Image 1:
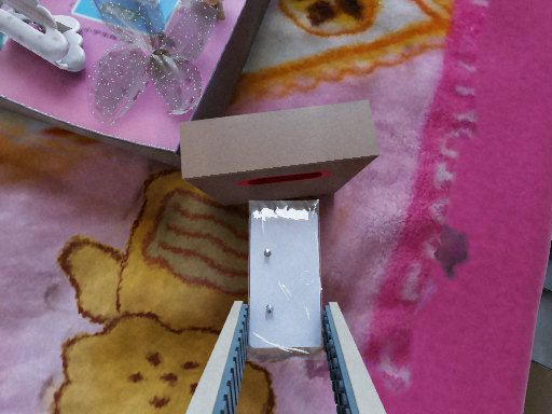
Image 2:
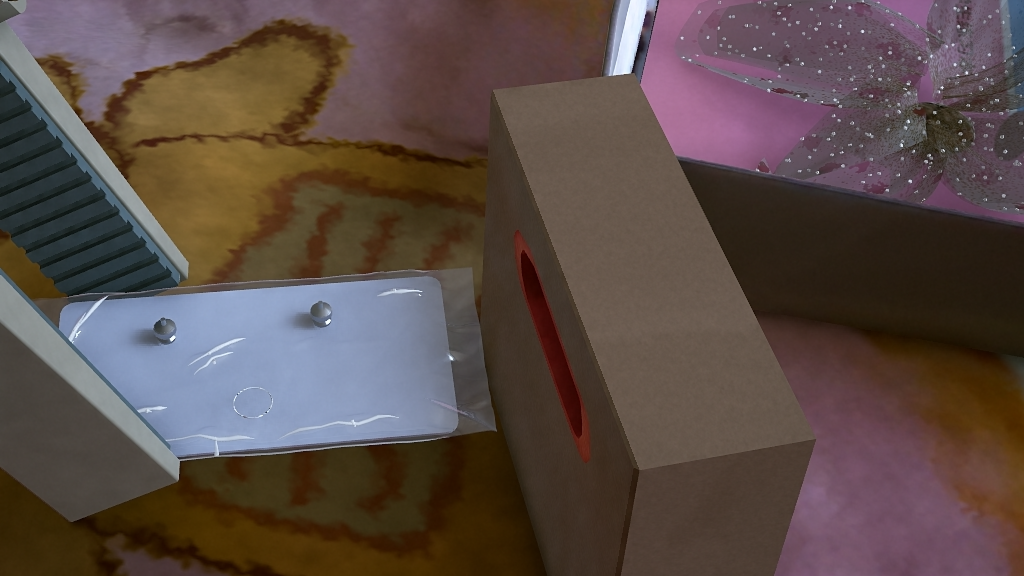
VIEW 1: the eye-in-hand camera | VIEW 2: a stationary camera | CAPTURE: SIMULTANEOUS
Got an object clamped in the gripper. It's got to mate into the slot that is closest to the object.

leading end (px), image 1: [283, 199]
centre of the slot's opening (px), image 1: [285, 178]
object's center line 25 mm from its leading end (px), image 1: [284, 246]
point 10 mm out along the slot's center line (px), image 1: [287, 196]
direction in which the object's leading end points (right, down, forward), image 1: [0.00, -0.99, 0.14]
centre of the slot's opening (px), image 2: [549, 338]
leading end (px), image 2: [484, 346]
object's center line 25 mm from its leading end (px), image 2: [342, 356]
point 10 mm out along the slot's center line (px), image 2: [494, 346]
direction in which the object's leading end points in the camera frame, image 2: [0.99, -0.07, 0.11]
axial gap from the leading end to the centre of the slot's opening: 11 mm
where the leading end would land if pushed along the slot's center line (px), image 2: [546, 336]
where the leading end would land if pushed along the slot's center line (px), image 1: [281, 179]
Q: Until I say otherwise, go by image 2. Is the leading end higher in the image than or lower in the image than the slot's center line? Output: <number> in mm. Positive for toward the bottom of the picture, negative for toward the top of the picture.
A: 0
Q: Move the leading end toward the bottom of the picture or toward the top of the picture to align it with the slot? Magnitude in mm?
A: 0 mm
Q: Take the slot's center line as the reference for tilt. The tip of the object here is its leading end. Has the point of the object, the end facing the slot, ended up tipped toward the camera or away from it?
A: Toward the camera
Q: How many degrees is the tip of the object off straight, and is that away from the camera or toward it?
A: 5°, toward the camera
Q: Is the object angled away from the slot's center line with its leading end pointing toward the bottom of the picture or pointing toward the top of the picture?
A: down
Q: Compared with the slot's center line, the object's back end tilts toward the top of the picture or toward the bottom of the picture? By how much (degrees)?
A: up, 5 degrees
